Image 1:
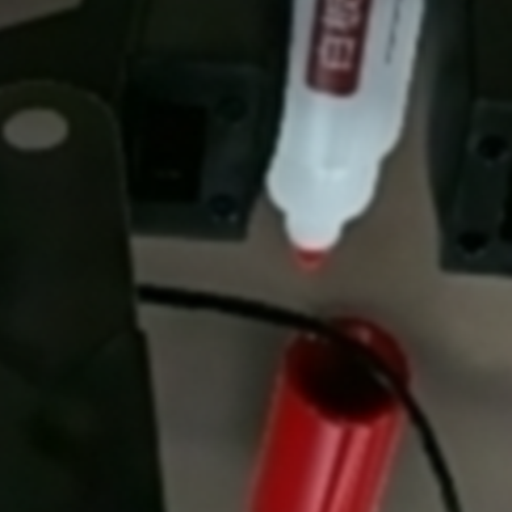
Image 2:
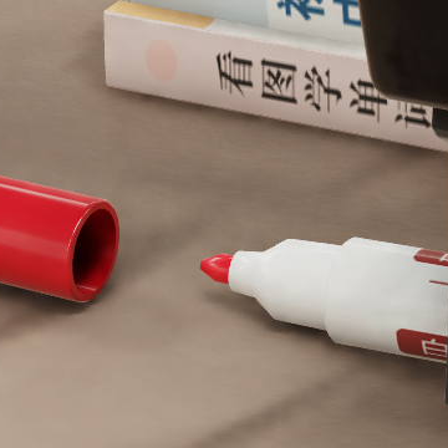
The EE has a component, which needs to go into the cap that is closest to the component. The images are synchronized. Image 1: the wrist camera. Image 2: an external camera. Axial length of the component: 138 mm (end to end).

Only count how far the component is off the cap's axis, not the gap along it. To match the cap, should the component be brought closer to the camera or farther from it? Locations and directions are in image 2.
Closer
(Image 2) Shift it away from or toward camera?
Toward
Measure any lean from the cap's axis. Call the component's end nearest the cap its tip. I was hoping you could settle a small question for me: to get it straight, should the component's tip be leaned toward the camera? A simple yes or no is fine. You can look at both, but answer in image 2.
No
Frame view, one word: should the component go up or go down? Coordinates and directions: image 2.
down
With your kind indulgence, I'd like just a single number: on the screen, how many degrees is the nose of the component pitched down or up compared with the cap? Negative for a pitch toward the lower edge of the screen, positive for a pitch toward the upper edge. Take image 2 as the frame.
-3.0°
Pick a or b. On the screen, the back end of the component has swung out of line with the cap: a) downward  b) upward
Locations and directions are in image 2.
b
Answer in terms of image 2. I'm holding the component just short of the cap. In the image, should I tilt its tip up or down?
Up
